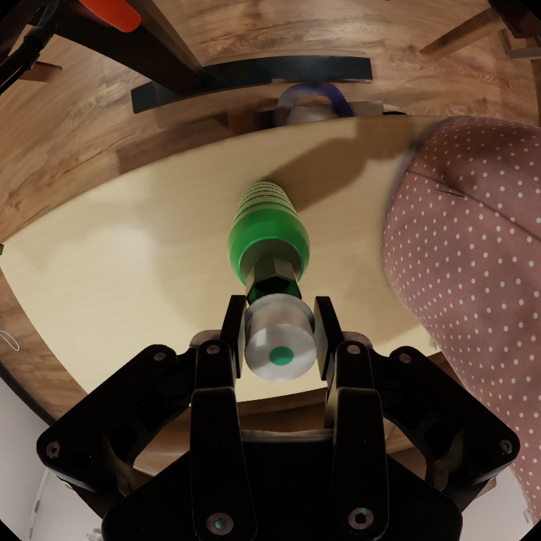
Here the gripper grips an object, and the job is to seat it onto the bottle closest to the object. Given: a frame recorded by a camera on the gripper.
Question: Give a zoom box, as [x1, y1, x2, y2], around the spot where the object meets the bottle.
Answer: [200, 270, 360, 430]
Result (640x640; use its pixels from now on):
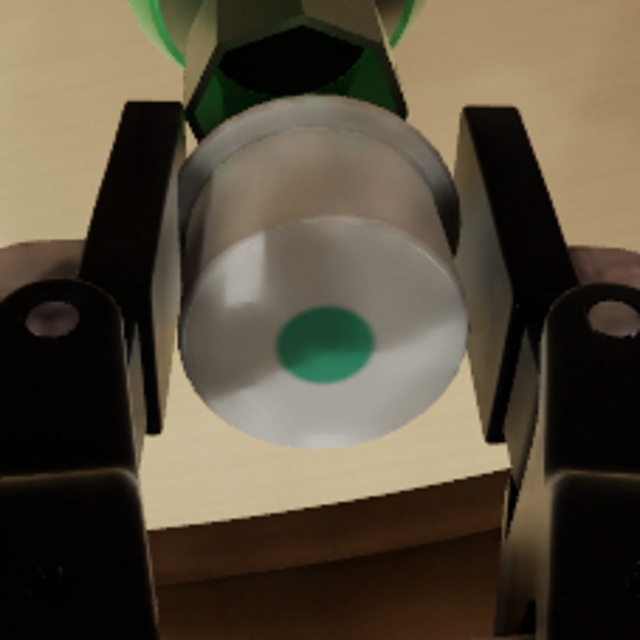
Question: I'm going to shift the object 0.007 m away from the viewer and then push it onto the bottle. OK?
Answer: Not yet. That move goes the wrong way. Swing the object's back end 10° away from the viewer, pivoting on its leading end. Move the object 0.007 m toward the viewer. Then guide it straight on.
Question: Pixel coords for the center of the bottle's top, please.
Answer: [296, 115]
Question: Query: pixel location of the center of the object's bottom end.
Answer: [312, 228]
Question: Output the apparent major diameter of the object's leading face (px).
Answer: 294 px
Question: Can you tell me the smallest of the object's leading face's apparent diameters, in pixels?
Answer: 253 px
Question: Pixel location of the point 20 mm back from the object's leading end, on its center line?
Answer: [324, 326]
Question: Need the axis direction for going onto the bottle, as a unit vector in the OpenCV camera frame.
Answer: [-0.06, -0.47, 0.88]
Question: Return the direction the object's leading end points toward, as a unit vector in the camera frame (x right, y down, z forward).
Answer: [-0.04, -0.31, 0.95]
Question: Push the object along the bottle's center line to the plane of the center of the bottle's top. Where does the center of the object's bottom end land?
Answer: [303, 157]
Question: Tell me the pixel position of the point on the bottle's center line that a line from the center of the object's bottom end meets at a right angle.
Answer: [304, 185]
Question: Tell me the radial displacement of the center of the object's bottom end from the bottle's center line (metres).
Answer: 0.007 m
